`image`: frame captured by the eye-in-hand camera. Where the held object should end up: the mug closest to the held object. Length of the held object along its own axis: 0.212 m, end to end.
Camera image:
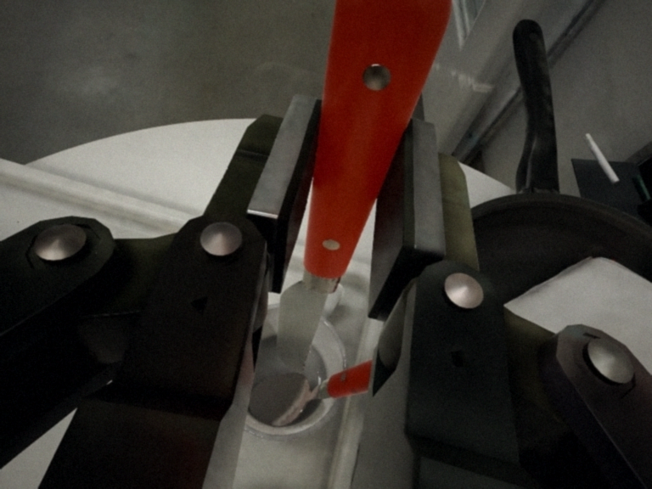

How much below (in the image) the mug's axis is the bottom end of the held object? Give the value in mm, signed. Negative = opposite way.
2.4

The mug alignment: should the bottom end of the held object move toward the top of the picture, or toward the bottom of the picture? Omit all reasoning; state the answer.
Up

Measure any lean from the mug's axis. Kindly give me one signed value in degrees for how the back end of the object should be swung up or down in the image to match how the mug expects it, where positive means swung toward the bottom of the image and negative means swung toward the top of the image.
+10°

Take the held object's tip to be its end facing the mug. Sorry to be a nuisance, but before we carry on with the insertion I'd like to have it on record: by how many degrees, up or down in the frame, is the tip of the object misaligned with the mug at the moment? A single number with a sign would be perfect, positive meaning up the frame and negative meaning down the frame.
-10°
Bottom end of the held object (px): (293, 369)
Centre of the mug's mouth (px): (283, 367)
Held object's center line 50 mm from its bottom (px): (300, 340)
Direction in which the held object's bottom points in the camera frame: [-0.14, 0.53, 0.83]
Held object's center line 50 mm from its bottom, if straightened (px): (296, 358)
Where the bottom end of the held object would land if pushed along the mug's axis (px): (292, 371)
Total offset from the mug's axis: 6.3 mm
